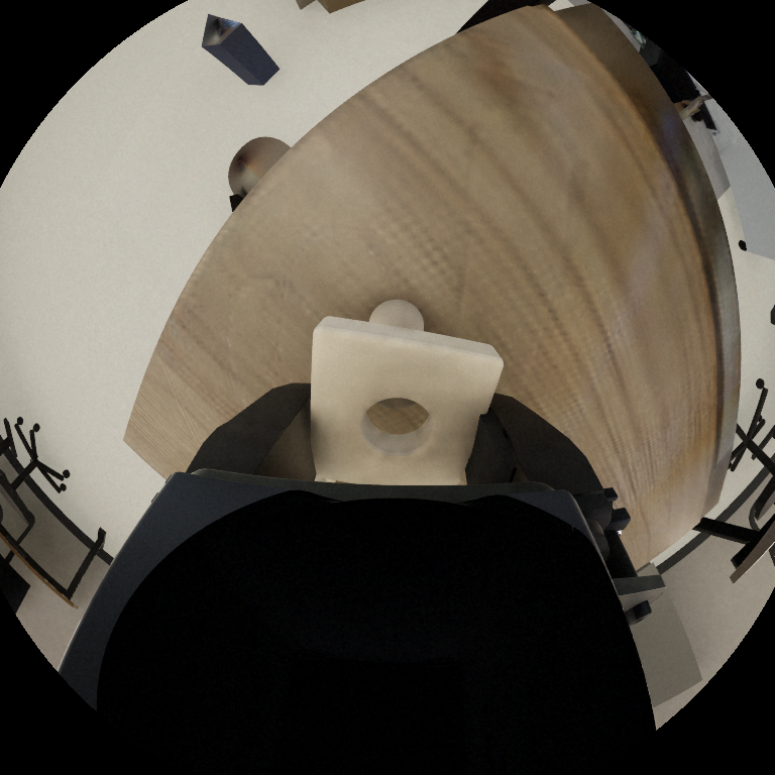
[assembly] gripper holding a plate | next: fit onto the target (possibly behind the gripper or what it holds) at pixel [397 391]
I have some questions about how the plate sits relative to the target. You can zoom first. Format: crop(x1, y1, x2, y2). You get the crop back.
crop(280, 260, 580, 560)
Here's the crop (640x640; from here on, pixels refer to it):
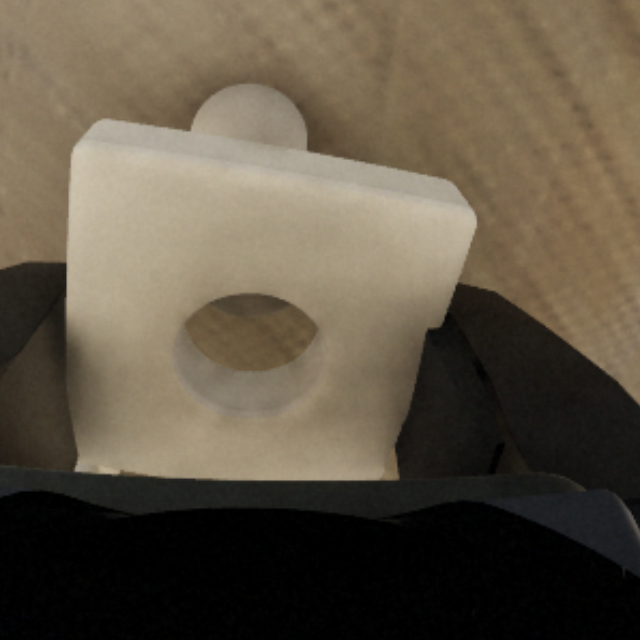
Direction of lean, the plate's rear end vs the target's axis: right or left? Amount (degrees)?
Left, 2 deg
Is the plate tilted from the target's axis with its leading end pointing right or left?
Right
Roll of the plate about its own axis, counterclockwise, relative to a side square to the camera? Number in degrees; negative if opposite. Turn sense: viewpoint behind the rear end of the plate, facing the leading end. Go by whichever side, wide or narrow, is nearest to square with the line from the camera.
-7
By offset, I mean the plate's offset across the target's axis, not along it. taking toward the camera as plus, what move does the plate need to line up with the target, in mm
+4.3 mm
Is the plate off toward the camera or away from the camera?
away from the camera
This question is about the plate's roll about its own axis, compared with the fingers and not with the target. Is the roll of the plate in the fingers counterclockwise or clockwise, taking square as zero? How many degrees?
Clockwise, 9 deg
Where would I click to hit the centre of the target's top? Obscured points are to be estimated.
[251, 280]
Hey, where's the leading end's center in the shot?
[248, 312]
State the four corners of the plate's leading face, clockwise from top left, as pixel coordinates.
[93, 114], [459, 175], [362, 456], [81, 417]
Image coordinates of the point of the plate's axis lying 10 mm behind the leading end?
[246, 359]
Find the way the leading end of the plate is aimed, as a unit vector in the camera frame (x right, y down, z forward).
[0.05, -0.48, 0.87]
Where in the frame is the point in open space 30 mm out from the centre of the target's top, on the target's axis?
[255, 447]
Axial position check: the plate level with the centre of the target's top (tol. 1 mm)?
Yes
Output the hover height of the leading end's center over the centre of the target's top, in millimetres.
0.8 mm
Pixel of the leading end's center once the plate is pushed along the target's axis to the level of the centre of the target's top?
[248, 309]
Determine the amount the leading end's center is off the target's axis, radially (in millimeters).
4.3 mm
